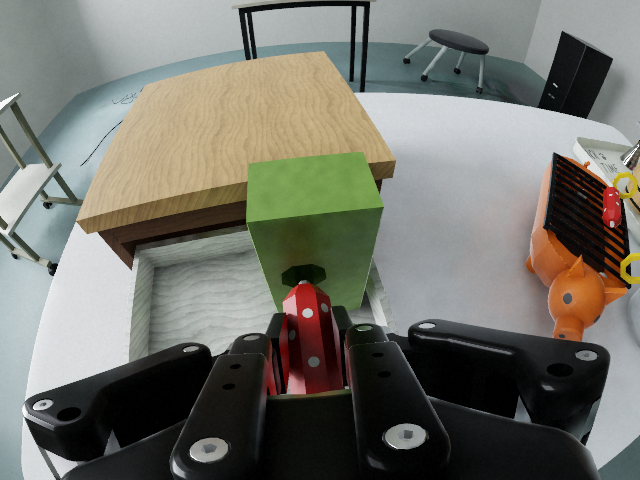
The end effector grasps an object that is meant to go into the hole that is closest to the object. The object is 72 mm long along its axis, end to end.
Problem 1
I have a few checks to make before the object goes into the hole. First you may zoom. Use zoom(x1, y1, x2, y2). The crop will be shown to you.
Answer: zoom(240, 240, 420, 420)
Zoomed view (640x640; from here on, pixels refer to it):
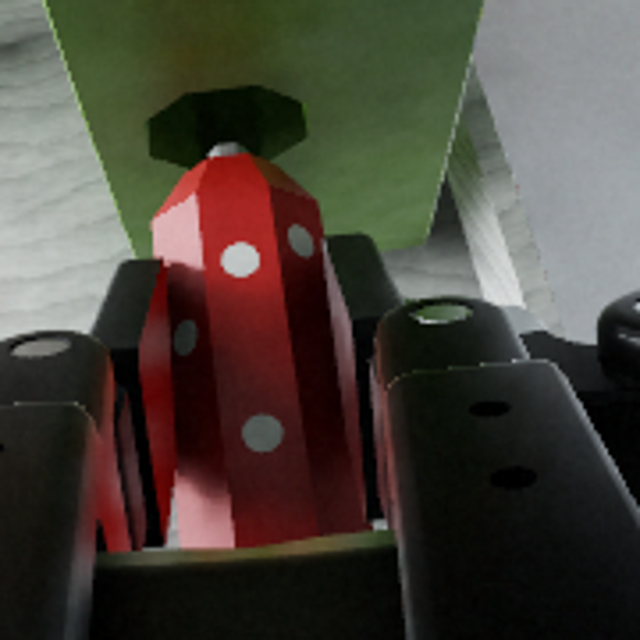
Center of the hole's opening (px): [226, 131]
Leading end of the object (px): [227, 151]
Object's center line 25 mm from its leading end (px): [248, 315]
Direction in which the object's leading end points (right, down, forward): [-0.13, -0.77, 0.62]
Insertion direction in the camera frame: [-0.13, -0.80, 0.58]
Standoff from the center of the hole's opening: 1.3 mm
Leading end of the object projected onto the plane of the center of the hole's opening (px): [226, 143]
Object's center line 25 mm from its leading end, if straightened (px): [249, 318]
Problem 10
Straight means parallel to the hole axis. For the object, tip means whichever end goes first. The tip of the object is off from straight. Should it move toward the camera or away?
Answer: toward
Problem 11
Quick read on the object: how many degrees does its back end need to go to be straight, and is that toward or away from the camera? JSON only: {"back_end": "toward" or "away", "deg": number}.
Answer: {"back_end": "away", "deg": 3}
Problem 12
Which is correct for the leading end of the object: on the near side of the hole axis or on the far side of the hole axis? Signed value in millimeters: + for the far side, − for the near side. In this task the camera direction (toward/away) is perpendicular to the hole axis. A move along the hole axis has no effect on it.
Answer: 3.3
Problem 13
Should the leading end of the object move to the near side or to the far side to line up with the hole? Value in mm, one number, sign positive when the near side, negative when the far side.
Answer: 3.3
